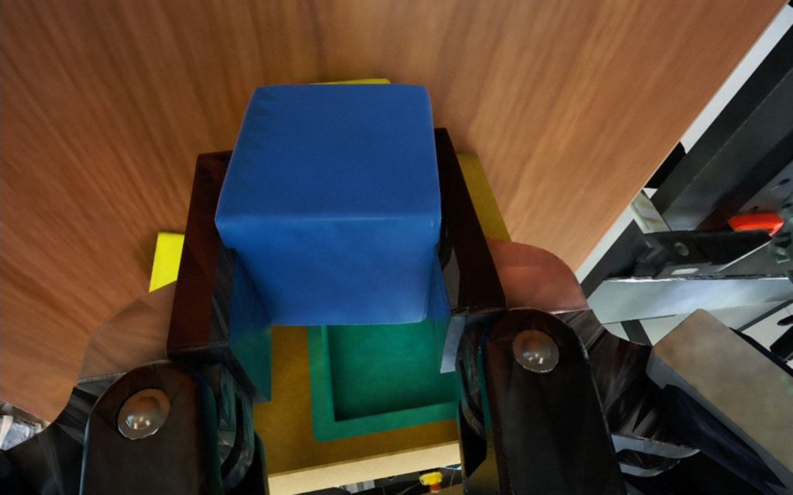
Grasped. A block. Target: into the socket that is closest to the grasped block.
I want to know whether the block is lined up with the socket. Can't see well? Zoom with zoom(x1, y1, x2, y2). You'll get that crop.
zoom(120, 95, 520, 495)
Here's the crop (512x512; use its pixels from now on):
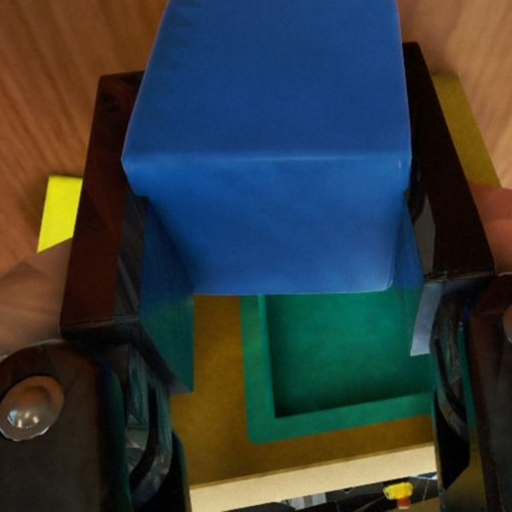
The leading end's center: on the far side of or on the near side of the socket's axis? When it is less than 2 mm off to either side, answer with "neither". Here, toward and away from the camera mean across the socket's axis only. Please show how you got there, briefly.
Leading end at (294, 209), socket at (344, 315)
Gap along the axis ≈ 34.6 mm
Pushed straight in, it lands at (307, 299)
Its miss has a component of 19.3 px to the far side
Scale that way ≈ 4.49 px/mm
Offset = 19.3 / 4.49 = 4.3 mm
Final answer: Far side
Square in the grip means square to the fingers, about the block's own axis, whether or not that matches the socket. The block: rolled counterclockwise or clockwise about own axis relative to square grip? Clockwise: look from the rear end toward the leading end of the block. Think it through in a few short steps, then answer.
Across its leading end, its midline runs from (200, 210) to (388, 208)
Square in the fingers, that would run from (199, 221) to (386, 197)
So it's rolled about 8° clockwise
Final answer: Clockwise
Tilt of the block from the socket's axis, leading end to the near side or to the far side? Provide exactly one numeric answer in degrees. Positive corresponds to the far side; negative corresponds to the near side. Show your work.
Leading end at (294, 209)
30 mm back along its center line: (272, 60)
If it were straight, that would be at (273, 65)
The difference has a component of 4.7 px to the far side
At about 5.92 px/mm, that's 4.7 / 5.92 = 0.8 mm
Its rear end leans asin(0.8 / 30) = 2° that way, so its leading end points to the near side
Final answer: -2
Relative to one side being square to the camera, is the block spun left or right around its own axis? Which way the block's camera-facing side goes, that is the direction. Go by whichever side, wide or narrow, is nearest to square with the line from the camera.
Left
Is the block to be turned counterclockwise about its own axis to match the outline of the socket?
Yes
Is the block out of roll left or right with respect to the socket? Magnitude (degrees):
9 degrees left
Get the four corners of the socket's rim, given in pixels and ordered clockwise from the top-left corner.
(254, 252), (408, 230), (449, 388), (267, 419)
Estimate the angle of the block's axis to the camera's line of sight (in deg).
35
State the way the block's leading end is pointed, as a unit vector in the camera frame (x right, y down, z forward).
[0.00, 0.59, 0.81]
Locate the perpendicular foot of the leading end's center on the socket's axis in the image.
(343, 228)
